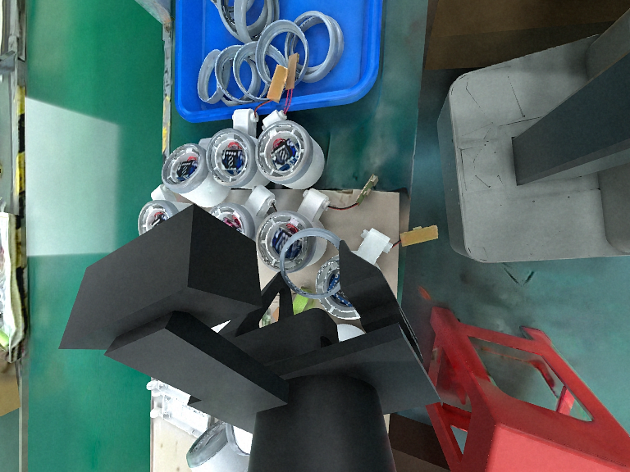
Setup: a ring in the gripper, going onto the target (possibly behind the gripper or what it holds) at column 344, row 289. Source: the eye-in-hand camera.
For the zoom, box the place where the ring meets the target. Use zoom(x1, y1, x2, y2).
zoom(230, 160, 440, 370)
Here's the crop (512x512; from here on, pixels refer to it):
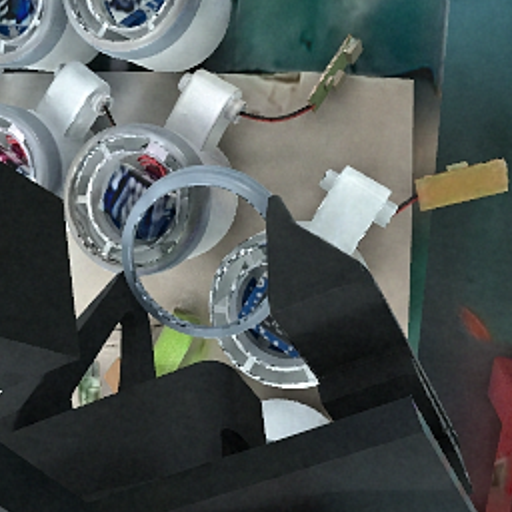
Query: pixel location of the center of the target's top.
(279, 315)
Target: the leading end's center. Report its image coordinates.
(208, 249)
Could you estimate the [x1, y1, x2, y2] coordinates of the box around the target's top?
[210, 242, 354, 387]
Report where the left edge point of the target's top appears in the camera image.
(209, 309)
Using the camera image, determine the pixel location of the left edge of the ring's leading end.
(126, 248)
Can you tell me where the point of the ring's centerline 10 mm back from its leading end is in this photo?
(202, 257)
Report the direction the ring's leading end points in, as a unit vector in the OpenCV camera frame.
[0.19, -0.16, 0.97]
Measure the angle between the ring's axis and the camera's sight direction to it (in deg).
19 deg
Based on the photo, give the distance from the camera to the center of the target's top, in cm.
20.4 cm
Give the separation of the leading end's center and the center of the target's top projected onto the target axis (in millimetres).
8 mm
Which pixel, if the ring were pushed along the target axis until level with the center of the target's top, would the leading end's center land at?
(215, 246)
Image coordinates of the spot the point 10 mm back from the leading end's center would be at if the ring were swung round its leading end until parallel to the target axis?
(198, 253)
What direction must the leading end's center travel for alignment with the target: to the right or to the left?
Right
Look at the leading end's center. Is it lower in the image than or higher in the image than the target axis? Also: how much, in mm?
Higher, 23 mm
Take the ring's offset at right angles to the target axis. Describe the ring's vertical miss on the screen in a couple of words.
Too far up
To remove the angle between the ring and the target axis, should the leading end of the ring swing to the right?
Yes
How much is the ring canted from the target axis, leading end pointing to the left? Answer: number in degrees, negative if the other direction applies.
+9
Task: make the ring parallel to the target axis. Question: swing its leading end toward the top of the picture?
No
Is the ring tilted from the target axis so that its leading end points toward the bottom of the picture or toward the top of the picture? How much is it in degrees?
Up, 7 deg
